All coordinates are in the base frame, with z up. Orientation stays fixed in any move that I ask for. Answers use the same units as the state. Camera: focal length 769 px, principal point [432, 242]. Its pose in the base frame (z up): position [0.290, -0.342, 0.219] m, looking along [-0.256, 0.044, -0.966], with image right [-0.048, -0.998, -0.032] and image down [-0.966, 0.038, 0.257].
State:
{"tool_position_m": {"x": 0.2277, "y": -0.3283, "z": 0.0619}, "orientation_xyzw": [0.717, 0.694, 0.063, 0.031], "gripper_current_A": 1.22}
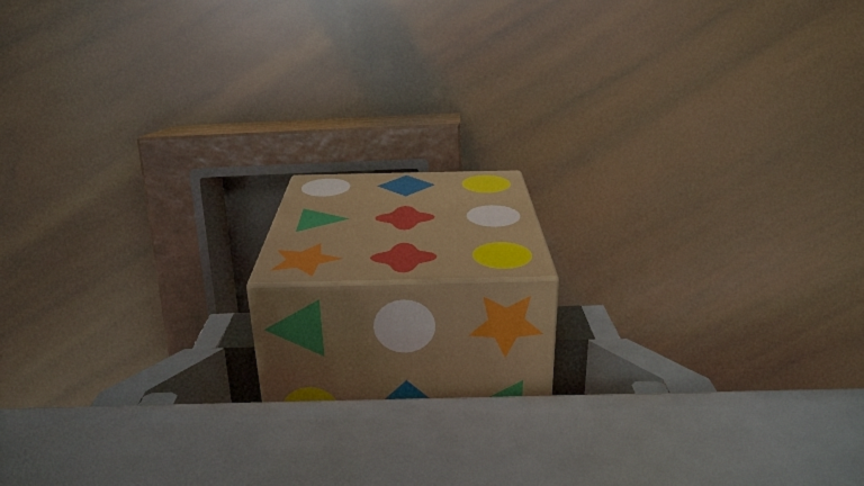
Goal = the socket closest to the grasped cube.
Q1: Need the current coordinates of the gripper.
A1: {"x": 0.2277, "y": -0.3283, "z": 0.0619}
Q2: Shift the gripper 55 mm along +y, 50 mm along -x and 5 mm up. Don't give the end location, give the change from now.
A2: {"x": -0.0500, "y": 0.0550, "z": 0.0050}
